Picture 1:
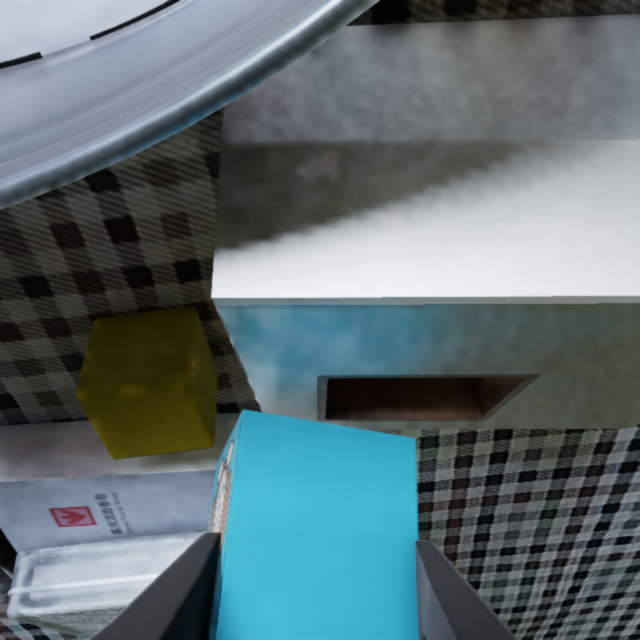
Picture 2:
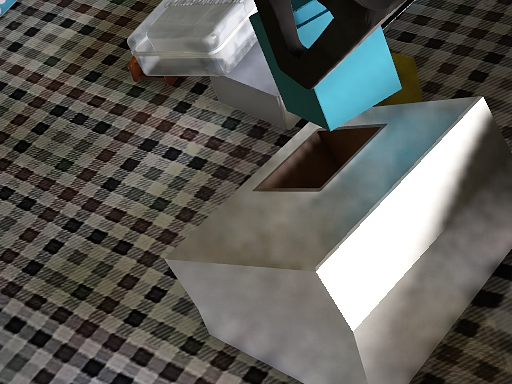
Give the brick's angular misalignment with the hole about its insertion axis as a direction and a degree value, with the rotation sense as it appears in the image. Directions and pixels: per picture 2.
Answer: clockwise 15 deg
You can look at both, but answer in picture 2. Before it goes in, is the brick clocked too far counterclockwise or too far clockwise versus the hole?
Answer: clockwise
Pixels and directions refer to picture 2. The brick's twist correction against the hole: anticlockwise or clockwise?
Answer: The twist correction is anticlockwise.
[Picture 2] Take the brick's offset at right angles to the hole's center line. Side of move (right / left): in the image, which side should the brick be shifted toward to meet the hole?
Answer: Left
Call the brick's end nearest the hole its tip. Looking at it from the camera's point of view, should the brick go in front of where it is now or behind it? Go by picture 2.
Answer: front
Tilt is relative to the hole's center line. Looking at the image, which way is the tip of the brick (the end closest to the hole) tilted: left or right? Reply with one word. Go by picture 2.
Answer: left
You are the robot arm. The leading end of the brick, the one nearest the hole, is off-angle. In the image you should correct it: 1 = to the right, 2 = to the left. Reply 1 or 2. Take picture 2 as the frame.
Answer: 1
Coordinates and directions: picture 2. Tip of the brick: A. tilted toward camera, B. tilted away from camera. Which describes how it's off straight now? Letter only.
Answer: B
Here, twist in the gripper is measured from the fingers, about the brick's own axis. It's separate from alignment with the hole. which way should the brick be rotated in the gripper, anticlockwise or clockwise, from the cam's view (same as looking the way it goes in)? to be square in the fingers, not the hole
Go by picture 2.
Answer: anticlockwise
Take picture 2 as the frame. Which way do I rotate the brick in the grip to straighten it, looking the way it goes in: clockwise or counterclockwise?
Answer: counterclockwise
